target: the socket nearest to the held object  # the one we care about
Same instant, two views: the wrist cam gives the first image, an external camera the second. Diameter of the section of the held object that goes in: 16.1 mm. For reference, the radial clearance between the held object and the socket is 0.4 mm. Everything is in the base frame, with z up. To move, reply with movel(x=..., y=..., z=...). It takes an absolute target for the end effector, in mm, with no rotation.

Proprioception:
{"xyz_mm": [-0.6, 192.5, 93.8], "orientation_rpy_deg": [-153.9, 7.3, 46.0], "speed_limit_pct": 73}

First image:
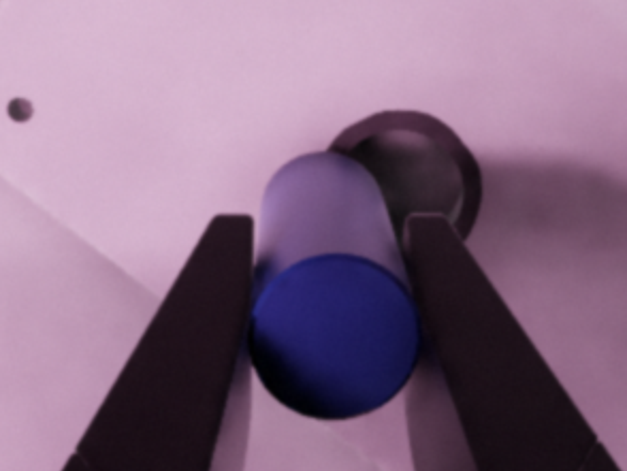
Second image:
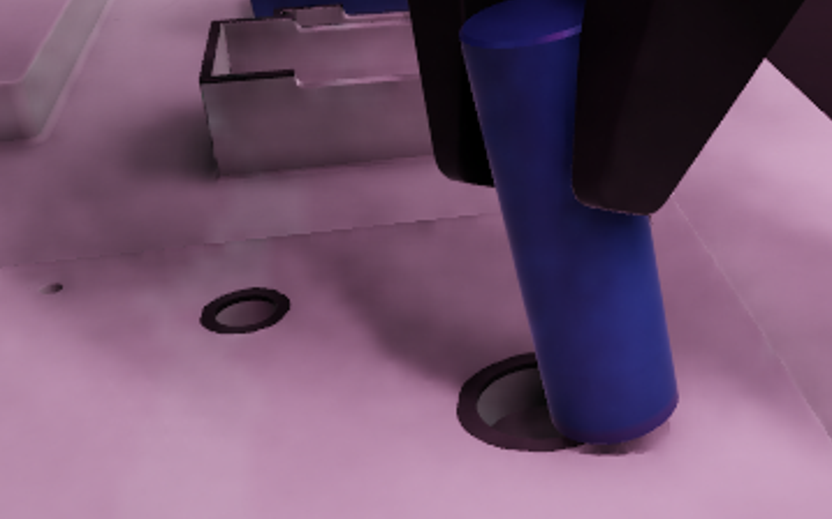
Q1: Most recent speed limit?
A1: 73%
